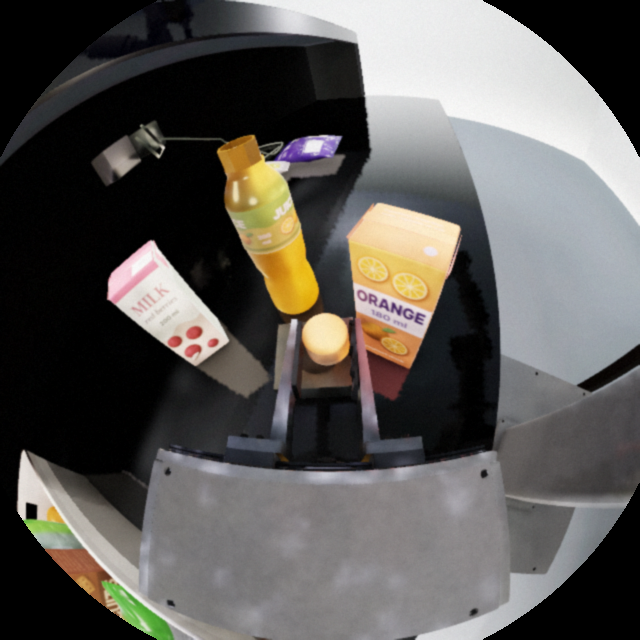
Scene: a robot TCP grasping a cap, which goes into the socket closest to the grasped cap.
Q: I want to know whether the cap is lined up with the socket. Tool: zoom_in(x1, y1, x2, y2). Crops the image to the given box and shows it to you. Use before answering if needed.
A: zoom_in(280, 290, 420, 430)
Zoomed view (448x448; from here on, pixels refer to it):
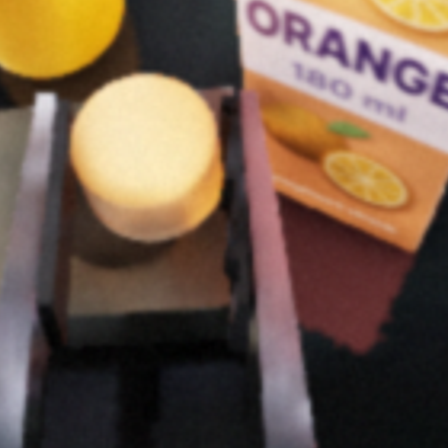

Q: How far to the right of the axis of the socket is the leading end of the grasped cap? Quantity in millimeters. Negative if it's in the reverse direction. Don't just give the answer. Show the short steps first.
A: Lower end at (153, 174), socket at (119, 200)
Gap along the axis ≈ 12.5 mm
Pushed straight in, it lands at (161, 197)
Its miss has a component of 40.4 px right
Scale that way ≈ 4.27 px/mm
Offset = 40.4 / 4.27 = 9.5 mm
So: 9.5

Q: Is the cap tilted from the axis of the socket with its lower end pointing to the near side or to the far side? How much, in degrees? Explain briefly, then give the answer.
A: If it were straight, the cap would be seen about 27° from end-on
It's seen about 24° from end-on
Its rear end leans 27 - 24 = 3° to the near side, so its lower end points to the far side
So: 3° to the far side

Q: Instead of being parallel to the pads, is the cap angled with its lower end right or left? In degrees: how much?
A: 6° right
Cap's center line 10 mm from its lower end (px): (147, 155)
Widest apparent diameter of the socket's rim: 144 px
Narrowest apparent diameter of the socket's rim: 128 px
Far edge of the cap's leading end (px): (130, 116)
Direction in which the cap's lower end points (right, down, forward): [0.16, 0.47, 0.87]
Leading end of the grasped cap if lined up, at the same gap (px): (109, 178)
